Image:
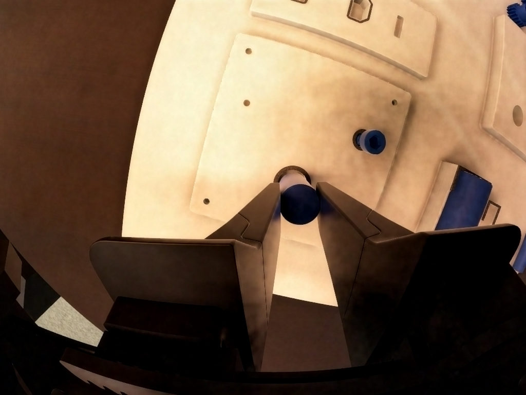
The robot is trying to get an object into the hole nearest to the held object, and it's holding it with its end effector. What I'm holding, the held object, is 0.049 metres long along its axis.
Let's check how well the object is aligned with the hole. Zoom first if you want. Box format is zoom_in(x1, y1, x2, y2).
zoom_in(250, 140, 350, 240)
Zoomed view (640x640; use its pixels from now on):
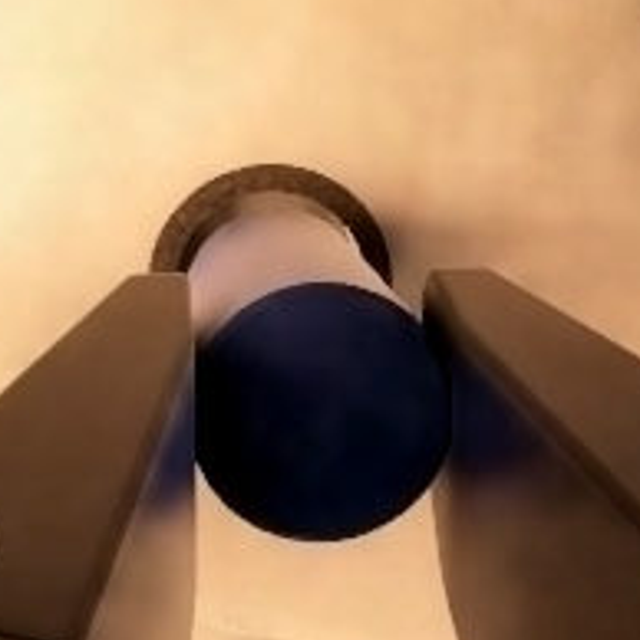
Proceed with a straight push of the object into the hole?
Not yet. Swing the object's tail end 3° right and 4° down in the image, pivoting on its leading end. Then guide it straight in.
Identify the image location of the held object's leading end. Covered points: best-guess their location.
(276, 297)
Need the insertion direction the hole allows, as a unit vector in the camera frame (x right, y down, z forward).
[0.01, -0.26, 0.97]
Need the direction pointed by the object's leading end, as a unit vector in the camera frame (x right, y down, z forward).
[0.05, -0.18, 0.98]
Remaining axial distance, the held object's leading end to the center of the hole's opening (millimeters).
Hard to tell from nearly end-on: about 0 to 6 mm. A look from the side would settle it.
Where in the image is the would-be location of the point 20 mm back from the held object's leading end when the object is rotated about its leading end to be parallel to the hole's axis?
(302, 354)
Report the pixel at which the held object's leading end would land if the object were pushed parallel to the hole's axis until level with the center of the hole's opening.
(272, 290)
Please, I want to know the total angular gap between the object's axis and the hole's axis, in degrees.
5°
